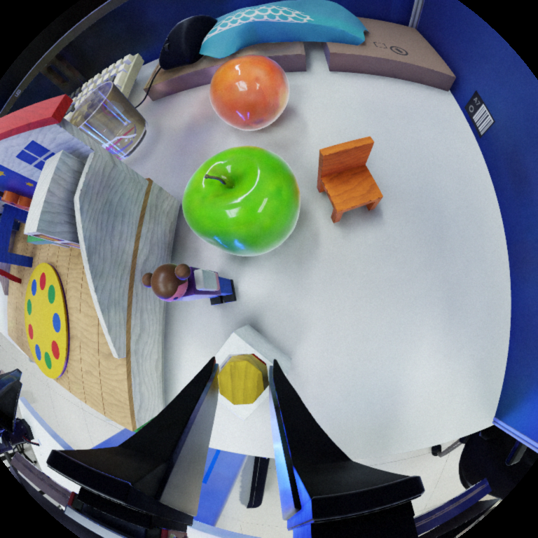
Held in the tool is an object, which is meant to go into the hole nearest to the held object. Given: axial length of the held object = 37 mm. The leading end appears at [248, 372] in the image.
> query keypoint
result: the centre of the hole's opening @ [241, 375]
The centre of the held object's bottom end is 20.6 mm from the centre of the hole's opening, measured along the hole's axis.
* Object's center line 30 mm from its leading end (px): [242, 380]
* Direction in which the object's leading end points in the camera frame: [-0.01, 0.33, 0.94]
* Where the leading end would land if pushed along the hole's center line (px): [255, 362]
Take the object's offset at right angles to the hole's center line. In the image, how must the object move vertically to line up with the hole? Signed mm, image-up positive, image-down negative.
-9.7 mm
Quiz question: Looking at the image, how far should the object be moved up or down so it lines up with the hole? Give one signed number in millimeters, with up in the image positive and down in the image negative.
-9.7 mm
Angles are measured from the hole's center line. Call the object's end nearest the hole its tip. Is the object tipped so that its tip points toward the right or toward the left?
Its tip points toward the left.
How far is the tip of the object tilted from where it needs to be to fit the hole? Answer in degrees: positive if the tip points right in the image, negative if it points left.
-9°
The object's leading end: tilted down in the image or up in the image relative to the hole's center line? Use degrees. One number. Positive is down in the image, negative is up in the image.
+12
